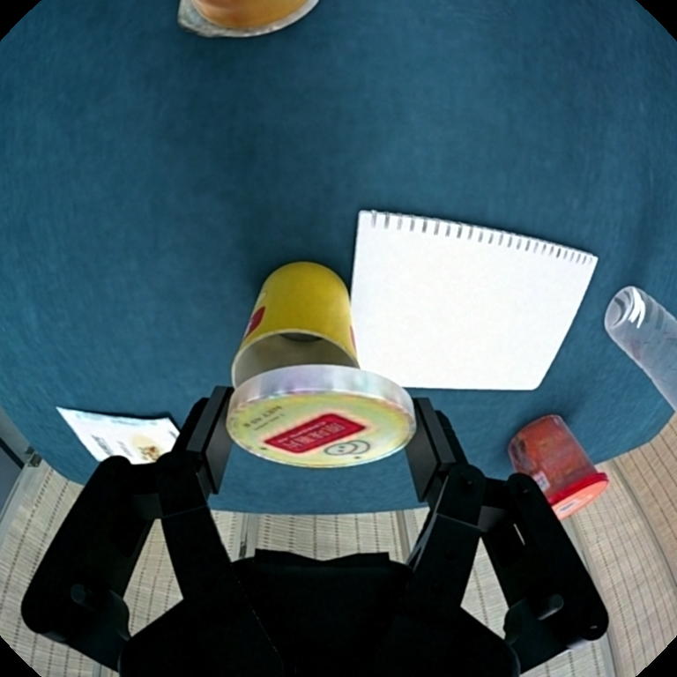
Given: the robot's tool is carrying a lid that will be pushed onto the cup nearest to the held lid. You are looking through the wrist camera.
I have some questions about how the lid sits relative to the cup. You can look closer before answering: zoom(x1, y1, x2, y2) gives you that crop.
zoom(130, 190, 480, 540)
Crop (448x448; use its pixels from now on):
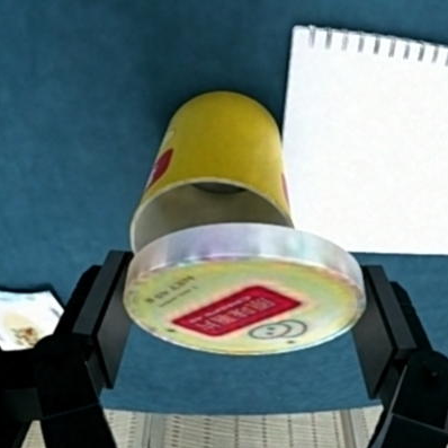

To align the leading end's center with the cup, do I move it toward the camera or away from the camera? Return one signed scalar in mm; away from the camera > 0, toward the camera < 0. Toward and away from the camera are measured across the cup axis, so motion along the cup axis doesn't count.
17

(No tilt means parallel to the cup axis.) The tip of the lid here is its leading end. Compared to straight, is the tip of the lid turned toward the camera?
Yes
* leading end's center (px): (244, 291)
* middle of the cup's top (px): (212, 248)
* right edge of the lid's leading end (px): (356, 293)
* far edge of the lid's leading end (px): (239, 332)
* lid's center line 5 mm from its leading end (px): (244, 306)
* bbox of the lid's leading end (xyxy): [127, 222, 362, 332]
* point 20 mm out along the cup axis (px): (209, 287)
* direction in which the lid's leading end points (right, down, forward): [-0.02, -0.75, 0.66]

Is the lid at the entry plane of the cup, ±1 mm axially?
no
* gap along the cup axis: 36 mm
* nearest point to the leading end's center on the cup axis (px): (206, 322)
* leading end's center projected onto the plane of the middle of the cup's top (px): (244, 217)
